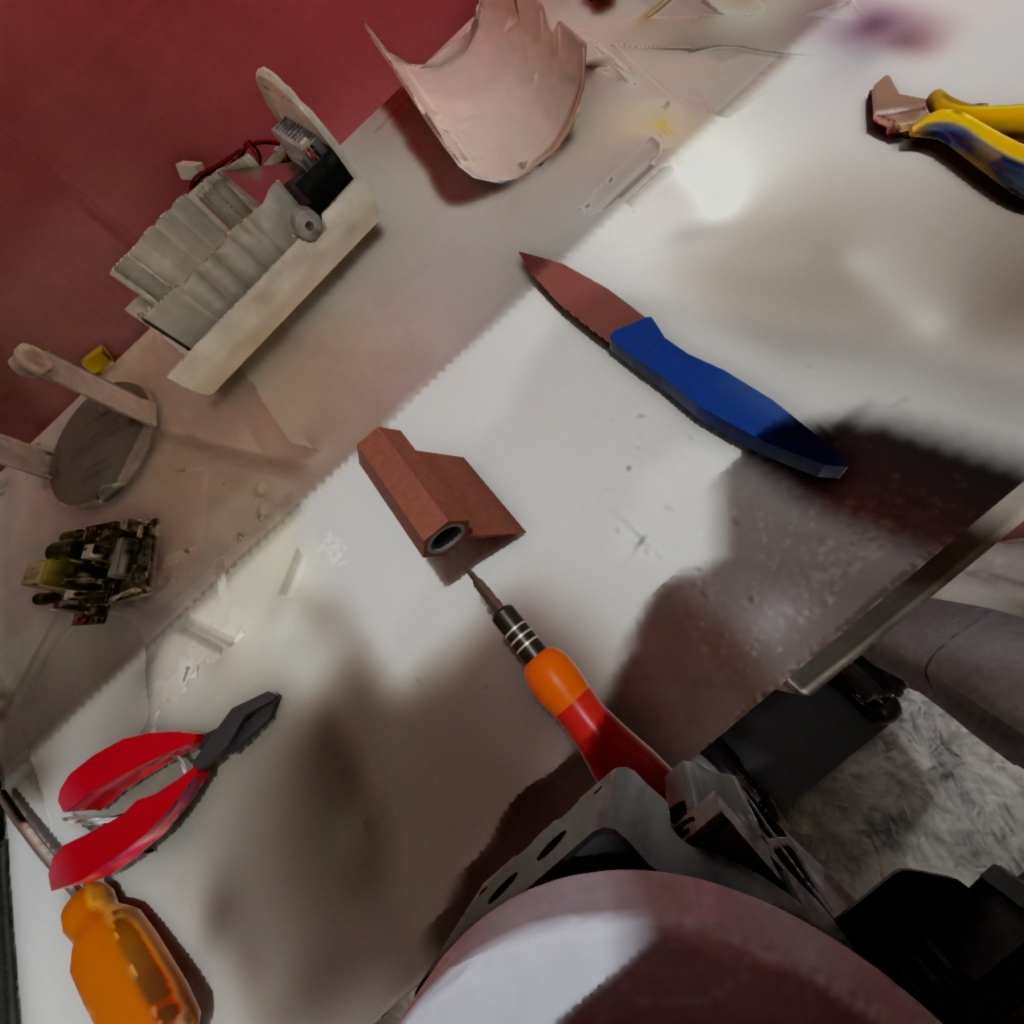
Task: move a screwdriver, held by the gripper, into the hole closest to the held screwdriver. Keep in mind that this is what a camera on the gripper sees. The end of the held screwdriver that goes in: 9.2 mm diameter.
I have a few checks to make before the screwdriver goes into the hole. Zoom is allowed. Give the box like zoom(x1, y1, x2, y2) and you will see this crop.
zoom(380, 500, 520, 640)
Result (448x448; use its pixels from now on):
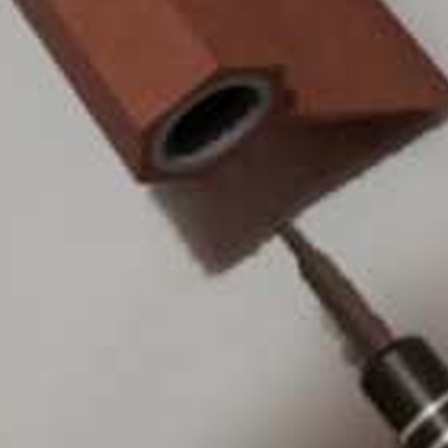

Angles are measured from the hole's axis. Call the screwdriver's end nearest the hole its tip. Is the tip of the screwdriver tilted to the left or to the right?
The tip is tilted to the left.

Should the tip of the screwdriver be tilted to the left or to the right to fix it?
The tip should be tilted to the right.

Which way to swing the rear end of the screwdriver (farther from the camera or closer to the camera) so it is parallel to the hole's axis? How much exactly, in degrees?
closer, 5°

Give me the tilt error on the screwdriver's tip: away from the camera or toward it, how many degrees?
Toward the camera, 5°
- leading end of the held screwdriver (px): (269, 207)
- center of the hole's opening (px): (213, 124)
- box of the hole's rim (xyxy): [163, 85, 260, 163]
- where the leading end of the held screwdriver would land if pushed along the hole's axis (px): (211, 127)
